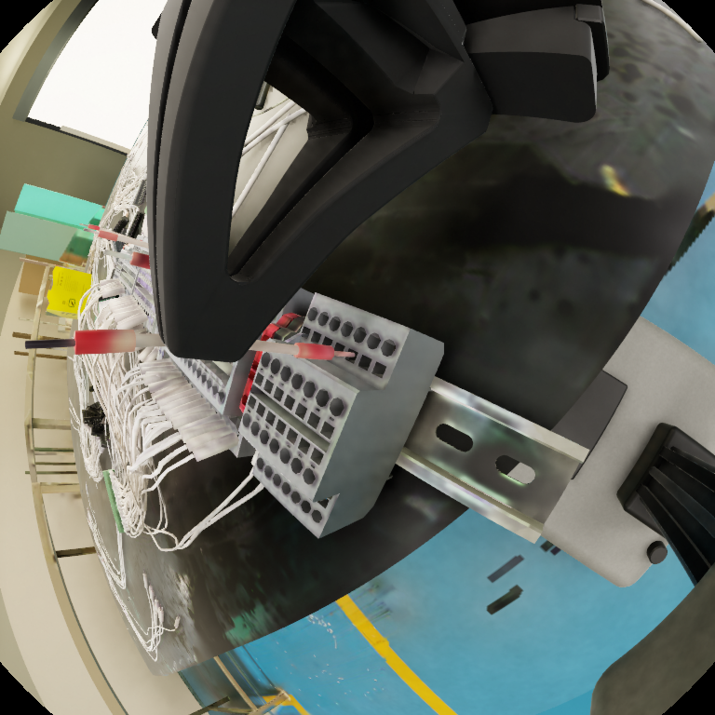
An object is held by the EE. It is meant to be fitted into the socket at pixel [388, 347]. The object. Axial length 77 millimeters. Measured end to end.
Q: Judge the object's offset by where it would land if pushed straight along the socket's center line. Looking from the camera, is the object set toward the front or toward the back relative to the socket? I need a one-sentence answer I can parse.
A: It is set toward the back.
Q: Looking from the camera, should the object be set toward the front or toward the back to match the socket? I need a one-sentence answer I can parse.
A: It should be set toward the front.
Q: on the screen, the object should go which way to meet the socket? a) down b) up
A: b
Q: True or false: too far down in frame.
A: True
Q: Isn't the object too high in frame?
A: No
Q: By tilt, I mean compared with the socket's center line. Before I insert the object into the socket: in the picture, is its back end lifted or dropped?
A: Dropped
